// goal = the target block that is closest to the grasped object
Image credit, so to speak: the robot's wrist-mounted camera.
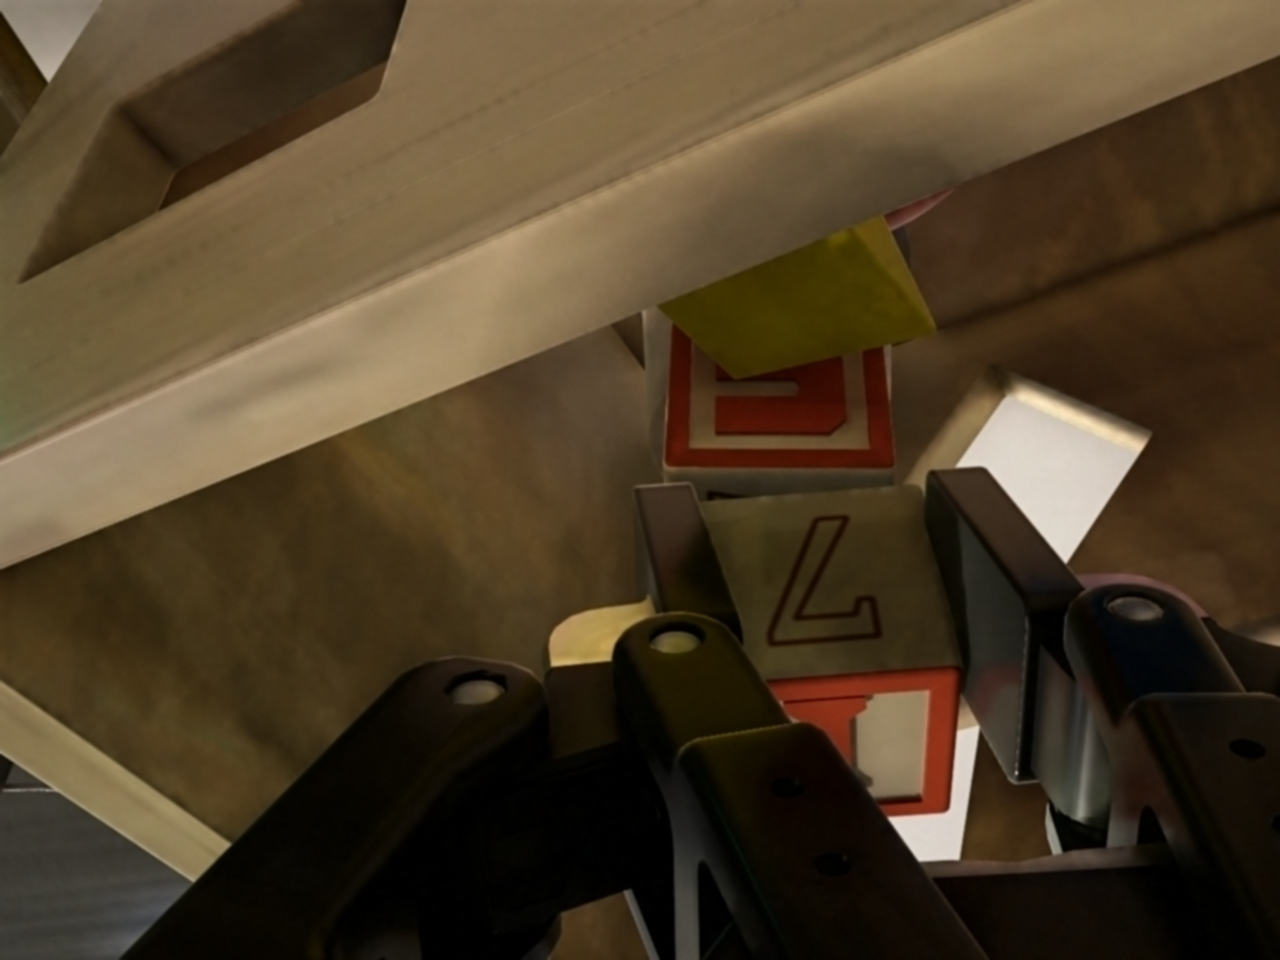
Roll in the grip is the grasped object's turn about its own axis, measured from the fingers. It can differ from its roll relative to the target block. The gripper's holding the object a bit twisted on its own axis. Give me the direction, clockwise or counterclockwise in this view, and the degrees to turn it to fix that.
Clockwise, 6°

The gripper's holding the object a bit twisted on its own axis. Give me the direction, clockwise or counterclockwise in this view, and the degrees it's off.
Counterclockwise, 6°

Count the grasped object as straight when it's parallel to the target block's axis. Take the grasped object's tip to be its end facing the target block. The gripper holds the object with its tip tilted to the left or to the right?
The tip is tilted to the left.

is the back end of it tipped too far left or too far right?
right

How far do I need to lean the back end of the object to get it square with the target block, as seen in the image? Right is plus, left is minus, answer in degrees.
-4°

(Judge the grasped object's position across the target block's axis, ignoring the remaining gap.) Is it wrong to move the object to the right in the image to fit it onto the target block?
Yes

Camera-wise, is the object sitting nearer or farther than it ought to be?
farther

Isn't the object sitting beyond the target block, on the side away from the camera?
Yes

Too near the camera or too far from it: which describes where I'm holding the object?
Too far from it.

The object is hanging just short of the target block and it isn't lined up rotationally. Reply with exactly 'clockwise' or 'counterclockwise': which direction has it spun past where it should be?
counterclockwise

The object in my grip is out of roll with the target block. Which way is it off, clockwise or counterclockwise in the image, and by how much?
Counterclockwise, by 3°.
